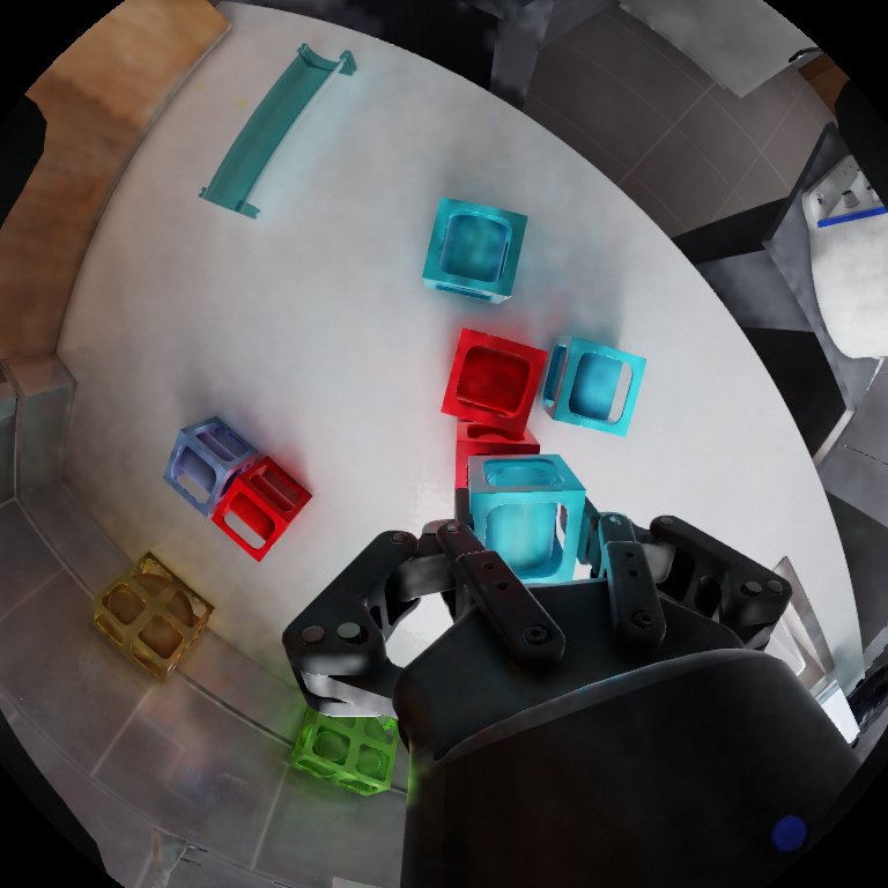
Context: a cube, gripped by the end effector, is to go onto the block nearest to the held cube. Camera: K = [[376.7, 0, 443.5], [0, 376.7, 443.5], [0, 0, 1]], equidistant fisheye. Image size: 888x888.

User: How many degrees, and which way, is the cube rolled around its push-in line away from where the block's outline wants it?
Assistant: 2° counterclockwise.

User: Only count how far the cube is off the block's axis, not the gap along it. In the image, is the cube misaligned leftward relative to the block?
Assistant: No

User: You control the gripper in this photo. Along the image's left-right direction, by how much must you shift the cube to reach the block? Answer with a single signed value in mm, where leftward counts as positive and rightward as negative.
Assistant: +6 mm

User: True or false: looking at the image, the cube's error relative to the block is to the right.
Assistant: True

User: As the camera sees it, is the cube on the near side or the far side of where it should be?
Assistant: the far side

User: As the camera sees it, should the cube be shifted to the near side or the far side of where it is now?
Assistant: the near side

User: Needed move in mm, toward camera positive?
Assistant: 3 mm
